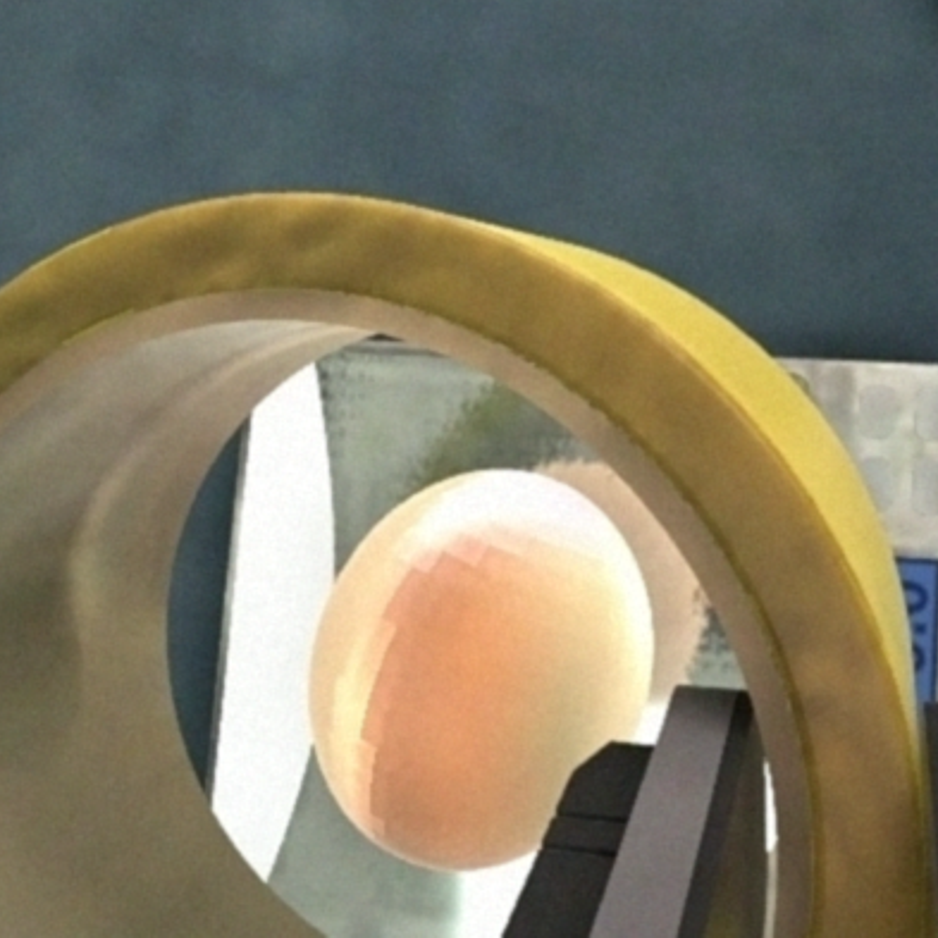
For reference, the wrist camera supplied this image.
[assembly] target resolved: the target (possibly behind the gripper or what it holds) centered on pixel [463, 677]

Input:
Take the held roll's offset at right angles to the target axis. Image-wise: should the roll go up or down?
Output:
Down
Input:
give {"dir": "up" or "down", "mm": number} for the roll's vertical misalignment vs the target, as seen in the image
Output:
{"dir": "up", "mm": 4.0}
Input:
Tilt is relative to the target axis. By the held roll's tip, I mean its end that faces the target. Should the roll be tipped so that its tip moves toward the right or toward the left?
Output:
Its tip should move toward the left.
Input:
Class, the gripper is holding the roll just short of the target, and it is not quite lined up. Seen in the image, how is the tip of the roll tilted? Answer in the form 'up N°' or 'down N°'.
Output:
up 8°
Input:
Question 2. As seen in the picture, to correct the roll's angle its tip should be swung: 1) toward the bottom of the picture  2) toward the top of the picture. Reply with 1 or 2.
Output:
1
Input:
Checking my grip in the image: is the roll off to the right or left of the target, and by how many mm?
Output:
Right, 2.4 mm
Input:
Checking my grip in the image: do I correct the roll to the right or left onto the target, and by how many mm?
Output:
Left, 2.4 mm
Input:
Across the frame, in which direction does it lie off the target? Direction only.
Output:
right
